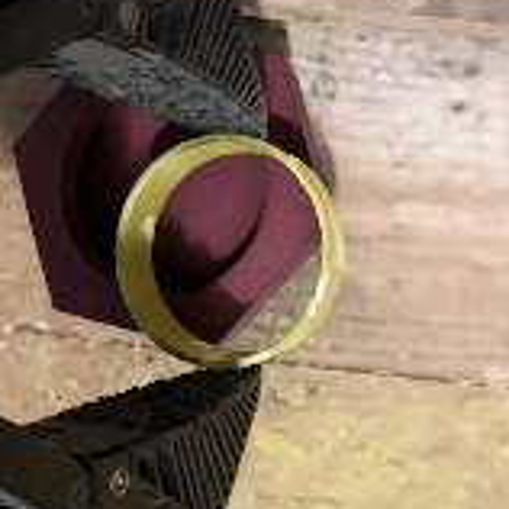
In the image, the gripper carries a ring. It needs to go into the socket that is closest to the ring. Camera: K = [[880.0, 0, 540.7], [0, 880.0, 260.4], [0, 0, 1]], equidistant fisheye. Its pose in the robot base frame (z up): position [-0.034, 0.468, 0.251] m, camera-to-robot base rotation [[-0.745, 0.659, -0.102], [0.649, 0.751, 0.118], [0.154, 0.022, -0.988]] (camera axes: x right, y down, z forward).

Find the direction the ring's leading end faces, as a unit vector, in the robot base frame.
[-0.04, 0.06, -1.00]
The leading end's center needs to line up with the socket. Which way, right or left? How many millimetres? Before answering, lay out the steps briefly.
Leading end at [242, 251], socket at [161, 182]
Gap along the axis ≈ 4.5 mm
Pushed straight in, it lands at [245, 251]
Its miss has a component of 84.7 px right
Scale that way ≈ 3.86 px/mm
Offset = 84.7 / 3.86 = 21.9 mm
=> 21.9 mm left
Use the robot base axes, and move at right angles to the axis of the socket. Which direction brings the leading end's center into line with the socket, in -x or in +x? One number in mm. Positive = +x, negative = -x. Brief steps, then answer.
Move right ≈ -22.0 mm, along [-0.75, 0.66, 0.00]
Move down in the image ≈ -17.3 mm, along [0.66, 0.75, 0.00]
x: -22.0 × -0.75 + -17.3 × 0.66 = 5.1 mm
=> 5.1
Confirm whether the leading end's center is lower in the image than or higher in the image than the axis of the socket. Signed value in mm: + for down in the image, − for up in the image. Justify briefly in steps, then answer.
Leading end at [242, 251], socket at [161, 182]
Gap along the axis ≈ 4.5 mm
Pushed straight in, it lands at [245, 251]
Its miss has a component of 70.1 px down in the image
Scale that way ≈ 4.06 px/mm
Offset = 70.1 / 4.06 = 17.3 mm
=> 17.3
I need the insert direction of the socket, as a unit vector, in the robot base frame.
[0.00, 0.00, -1.00]
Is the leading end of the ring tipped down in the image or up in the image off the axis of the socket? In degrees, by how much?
1° down
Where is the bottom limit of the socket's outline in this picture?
[161, 297]
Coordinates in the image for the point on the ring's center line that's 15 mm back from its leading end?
[225, 251]
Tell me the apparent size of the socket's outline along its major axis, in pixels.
229
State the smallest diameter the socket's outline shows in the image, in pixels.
208
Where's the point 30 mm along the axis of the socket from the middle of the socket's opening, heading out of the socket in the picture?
[124, 173]
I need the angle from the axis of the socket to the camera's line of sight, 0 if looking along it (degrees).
16
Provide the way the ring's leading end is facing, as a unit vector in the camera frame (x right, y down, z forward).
[-0.08, 0.00, 1.00]
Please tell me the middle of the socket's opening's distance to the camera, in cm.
22.5 cm
